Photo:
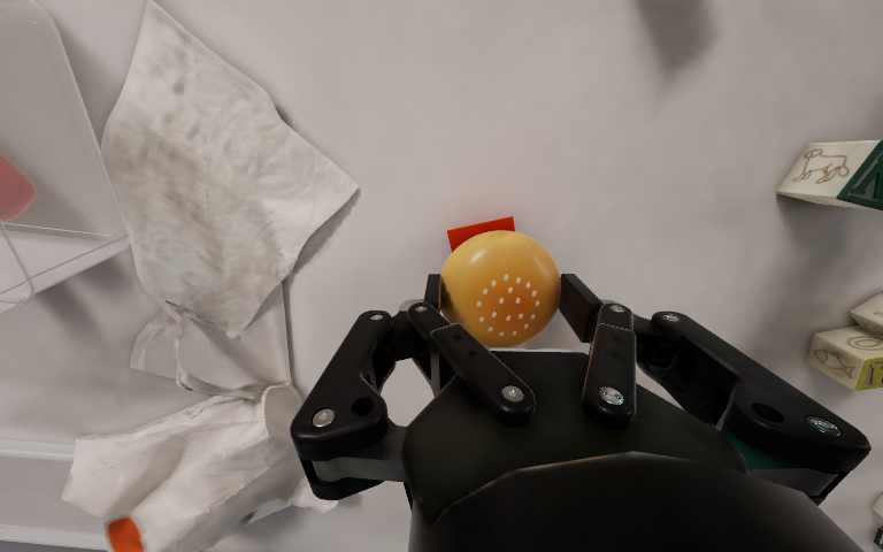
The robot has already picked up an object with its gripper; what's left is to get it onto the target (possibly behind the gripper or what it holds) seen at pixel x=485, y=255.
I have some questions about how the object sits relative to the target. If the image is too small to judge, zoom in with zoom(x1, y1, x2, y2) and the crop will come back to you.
zoom(400, 170, 620, 390)
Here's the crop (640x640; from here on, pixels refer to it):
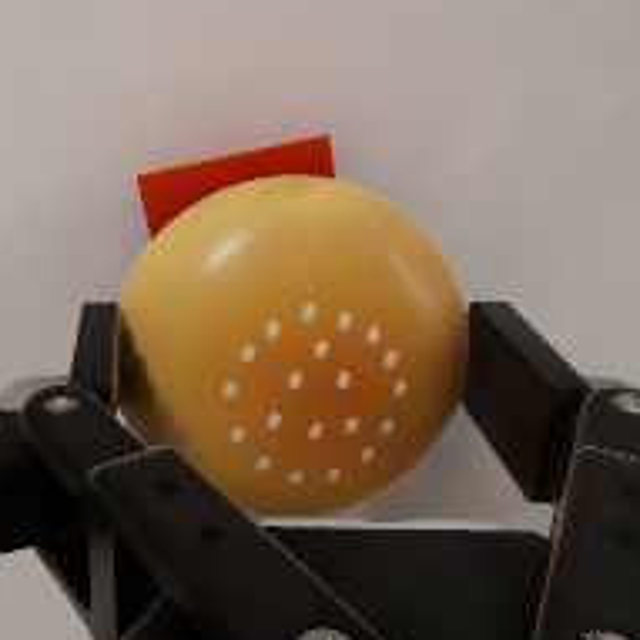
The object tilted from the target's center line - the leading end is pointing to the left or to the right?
Left
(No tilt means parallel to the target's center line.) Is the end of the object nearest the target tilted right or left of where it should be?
left
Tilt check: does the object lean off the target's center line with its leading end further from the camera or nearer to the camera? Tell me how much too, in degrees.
Further, 7.2 degrees
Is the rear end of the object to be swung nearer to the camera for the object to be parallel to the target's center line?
No
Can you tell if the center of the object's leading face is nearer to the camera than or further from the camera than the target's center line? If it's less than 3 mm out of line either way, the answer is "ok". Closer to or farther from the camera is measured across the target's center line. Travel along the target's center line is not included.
Further
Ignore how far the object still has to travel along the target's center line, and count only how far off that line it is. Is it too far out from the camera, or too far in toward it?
Too far out from the camera, 22 mm.
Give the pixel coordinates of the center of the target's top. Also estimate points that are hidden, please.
(248, 249)
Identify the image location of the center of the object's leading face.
(285, 353)
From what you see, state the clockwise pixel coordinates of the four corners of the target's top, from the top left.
(134, 174), (332, 132), (356, 319), (174, 353)
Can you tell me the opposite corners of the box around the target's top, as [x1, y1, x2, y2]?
[134, 132, 356, 353]
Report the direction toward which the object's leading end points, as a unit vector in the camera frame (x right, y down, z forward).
[0.02, -0.26, 0.97]
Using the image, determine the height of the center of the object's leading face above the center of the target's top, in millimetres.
8 mm
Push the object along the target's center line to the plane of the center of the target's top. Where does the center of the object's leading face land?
(280, 336)
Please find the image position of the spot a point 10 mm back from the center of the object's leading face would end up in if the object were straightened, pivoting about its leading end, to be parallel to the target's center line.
(292, 375)
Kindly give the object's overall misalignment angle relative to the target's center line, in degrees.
8.4 degrees
